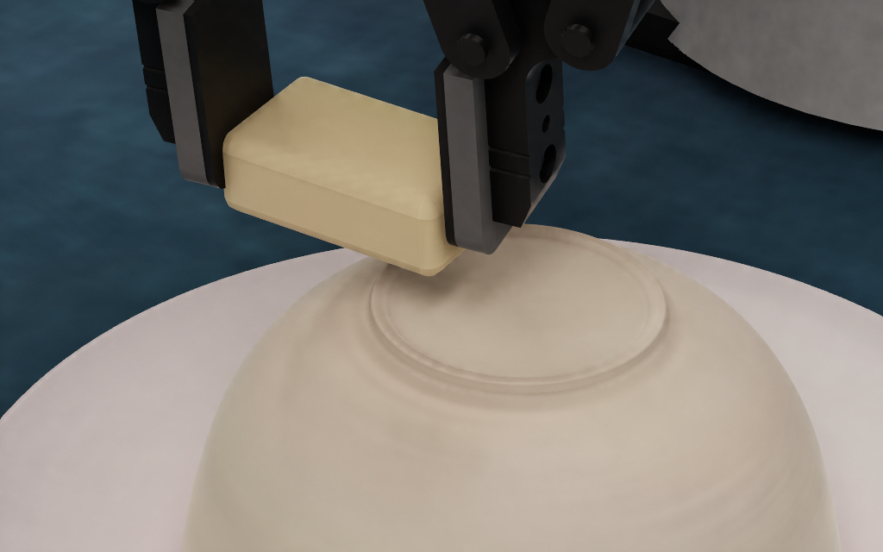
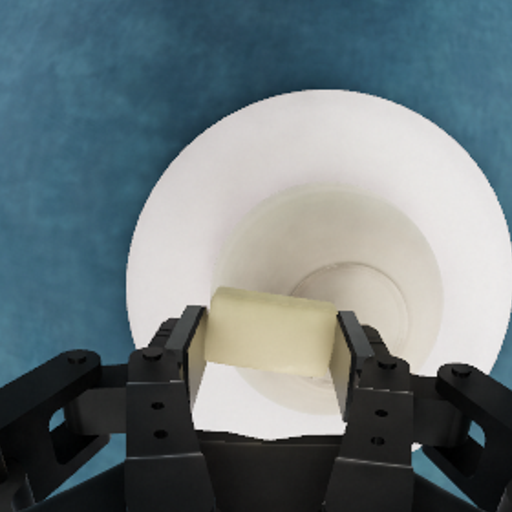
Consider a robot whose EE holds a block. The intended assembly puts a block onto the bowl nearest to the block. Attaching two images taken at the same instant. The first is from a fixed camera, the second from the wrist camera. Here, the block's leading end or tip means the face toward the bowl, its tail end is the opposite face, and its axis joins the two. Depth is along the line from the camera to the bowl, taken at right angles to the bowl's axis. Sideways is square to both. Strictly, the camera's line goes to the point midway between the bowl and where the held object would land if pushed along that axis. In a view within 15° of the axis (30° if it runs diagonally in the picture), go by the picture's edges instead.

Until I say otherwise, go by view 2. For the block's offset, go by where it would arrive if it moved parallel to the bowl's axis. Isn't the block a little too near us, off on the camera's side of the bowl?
Yes
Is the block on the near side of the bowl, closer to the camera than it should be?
Yes
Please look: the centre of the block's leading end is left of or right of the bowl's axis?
left
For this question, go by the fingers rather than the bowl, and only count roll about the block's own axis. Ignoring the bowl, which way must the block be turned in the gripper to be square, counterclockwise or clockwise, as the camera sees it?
It must be turned counterclockwise in the gripper.
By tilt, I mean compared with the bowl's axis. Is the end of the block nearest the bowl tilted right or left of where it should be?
right
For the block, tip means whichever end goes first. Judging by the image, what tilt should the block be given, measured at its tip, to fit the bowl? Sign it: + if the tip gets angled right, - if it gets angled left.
-2°
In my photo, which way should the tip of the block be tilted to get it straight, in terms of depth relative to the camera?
Away from the camera
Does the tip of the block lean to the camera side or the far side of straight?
It leans to the camera side, by 4°.
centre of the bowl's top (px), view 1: (517, 304)
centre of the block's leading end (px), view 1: (367, 212)
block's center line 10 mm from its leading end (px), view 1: (364, 162)
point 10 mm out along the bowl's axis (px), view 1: (518, 253)
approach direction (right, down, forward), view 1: [-0.01, 0.84, 0.54]
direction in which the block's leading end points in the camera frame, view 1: [0.03, 0.81, 0.59]
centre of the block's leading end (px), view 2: (270, 324)
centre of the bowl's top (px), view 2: (346, 327)
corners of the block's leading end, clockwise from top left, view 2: (215, 283), (335, 301), (322, 362), (206, 345)
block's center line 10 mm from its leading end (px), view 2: (270, 334)
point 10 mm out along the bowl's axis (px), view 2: (350, 334)
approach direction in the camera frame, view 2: [-0.02, 0.01, 1.00]
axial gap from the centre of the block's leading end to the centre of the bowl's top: 8.6 mm
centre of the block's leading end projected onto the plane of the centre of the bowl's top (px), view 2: (269, 319)
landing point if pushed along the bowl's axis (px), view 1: (367, 255)
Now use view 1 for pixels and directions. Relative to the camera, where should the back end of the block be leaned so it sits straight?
Away from the camera
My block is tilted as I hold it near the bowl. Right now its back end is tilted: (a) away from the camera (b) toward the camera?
b
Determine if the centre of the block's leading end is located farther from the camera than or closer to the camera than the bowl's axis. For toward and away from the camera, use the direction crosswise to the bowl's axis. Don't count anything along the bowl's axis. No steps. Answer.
farther
